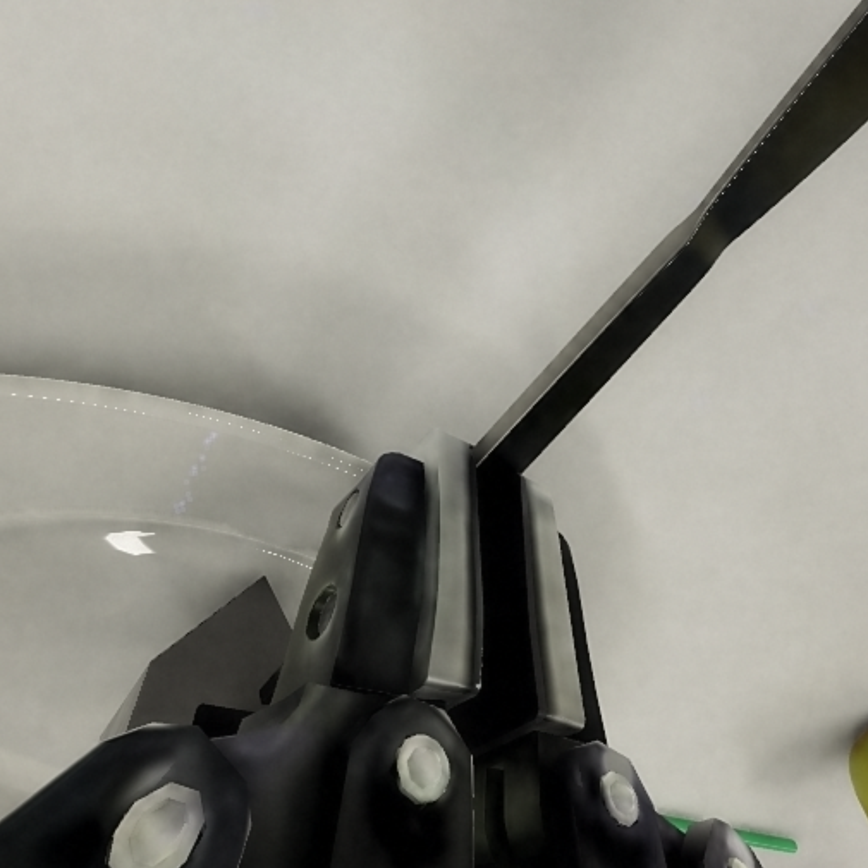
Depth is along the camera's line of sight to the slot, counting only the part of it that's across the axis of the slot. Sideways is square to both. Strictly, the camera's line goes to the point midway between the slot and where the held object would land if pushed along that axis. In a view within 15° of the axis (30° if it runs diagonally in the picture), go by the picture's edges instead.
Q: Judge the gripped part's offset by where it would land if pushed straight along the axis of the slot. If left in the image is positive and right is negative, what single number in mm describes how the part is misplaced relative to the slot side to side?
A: -2 mm

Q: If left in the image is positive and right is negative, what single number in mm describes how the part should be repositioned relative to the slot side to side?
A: +2 mm

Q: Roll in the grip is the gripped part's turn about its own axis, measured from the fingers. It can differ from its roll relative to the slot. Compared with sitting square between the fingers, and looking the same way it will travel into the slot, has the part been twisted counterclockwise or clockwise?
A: counterclockwise

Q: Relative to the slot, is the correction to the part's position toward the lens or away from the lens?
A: Toward the lens

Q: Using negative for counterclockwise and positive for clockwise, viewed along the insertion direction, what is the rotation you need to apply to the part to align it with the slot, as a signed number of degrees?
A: +22°

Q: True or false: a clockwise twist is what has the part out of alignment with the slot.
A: False

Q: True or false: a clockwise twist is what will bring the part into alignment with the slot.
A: True
